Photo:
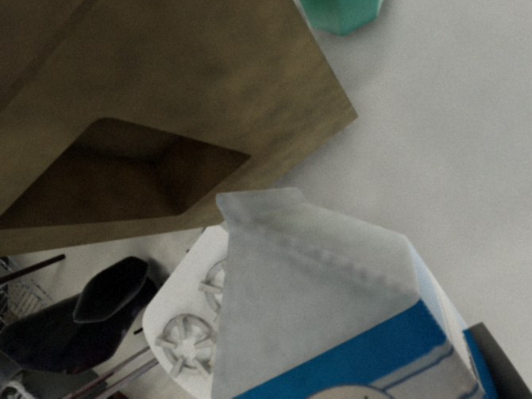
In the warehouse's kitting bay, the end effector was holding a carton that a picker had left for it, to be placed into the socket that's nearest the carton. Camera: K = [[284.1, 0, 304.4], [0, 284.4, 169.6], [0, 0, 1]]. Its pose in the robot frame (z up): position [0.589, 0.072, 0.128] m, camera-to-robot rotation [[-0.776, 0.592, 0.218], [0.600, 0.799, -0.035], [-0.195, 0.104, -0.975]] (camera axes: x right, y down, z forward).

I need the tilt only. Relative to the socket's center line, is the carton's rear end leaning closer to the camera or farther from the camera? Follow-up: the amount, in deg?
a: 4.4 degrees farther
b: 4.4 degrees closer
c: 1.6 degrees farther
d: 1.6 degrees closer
a
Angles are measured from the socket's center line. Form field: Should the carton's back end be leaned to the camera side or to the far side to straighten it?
The back end should be leaned 4.4° to the camera side.
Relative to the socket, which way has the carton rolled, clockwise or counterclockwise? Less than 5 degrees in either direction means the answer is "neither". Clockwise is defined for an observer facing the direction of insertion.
neither
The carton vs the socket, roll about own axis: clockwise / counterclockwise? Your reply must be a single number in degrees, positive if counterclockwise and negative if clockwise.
0.6
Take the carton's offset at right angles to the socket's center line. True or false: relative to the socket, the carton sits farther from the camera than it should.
True
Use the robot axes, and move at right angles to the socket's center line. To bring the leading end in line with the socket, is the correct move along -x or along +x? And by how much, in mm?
+x, 17 mm
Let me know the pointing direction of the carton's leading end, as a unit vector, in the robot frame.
[-0.04, -0.98, -0.17]
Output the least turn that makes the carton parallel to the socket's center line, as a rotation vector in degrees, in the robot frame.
[4, 0, 2]
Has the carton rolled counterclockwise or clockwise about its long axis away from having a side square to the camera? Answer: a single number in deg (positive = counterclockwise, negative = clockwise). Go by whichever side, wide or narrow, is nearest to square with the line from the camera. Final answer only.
22.6
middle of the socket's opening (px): (154, 183)
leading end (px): (266, 189)
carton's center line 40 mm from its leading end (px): (362, 350)
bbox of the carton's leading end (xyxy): [213, 186, 295, 195]
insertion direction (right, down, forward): [-0.54, -0.80, 0.27]
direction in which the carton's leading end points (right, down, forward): [-0.53, -0.83, 0.19]
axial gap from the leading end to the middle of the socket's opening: 14 mm
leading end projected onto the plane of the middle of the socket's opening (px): (239, 144)
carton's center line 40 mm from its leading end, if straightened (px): (367, 354)
